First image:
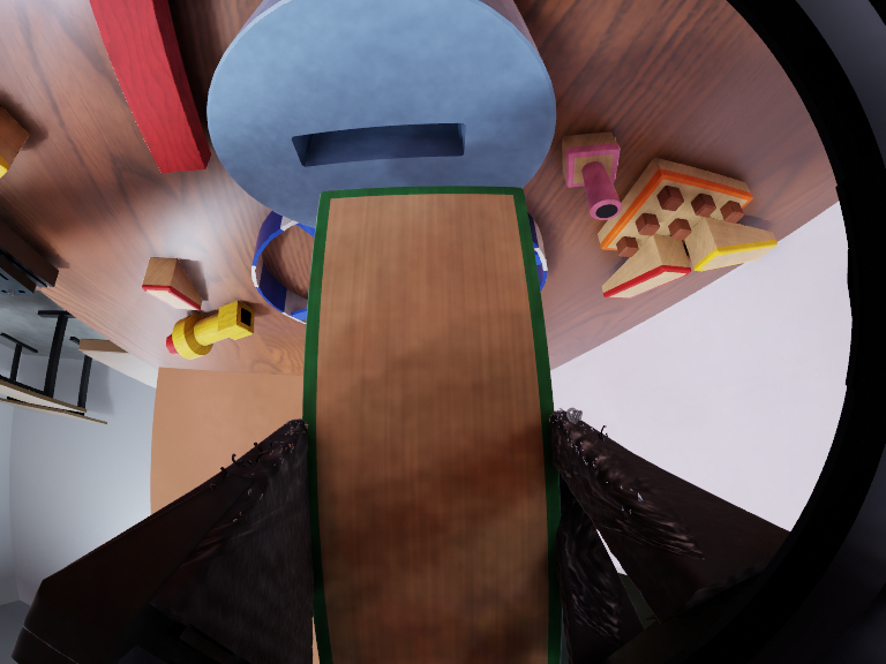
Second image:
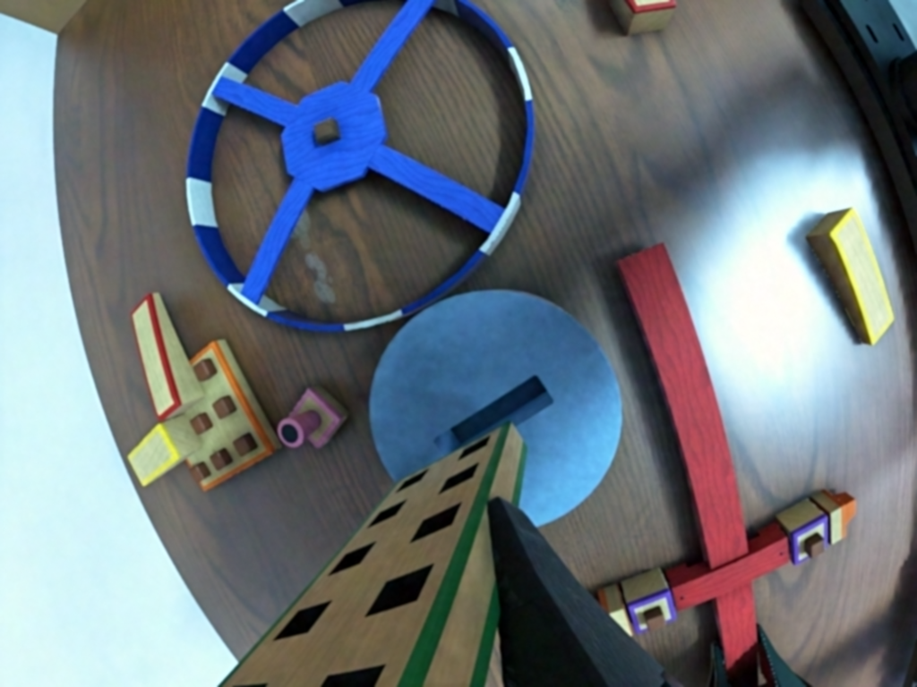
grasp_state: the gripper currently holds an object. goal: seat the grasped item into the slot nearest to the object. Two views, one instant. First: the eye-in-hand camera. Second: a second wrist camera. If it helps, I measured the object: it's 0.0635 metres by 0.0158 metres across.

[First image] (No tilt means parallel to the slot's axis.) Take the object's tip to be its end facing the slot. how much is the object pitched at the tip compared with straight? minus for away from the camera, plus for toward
+2.2°
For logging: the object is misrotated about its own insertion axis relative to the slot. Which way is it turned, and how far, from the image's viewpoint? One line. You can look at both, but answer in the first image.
clockwise 2.1 degrees
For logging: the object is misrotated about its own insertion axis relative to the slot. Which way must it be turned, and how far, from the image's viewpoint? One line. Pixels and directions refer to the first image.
counterclockwise 2.1 degrees
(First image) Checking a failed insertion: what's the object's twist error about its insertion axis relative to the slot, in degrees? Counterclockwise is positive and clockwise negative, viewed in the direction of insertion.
-2.1°
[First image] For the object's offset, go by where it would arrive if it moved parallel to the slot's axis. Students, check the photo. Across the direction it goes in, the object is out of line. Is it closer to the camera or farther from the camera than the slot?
Closer
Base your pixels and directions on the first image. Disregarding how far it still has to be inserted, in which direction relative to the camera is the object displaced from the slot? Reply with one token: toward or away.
toward
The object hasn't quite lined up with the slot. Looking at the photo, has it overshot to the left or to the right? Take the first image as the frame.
It has overshot to the right.
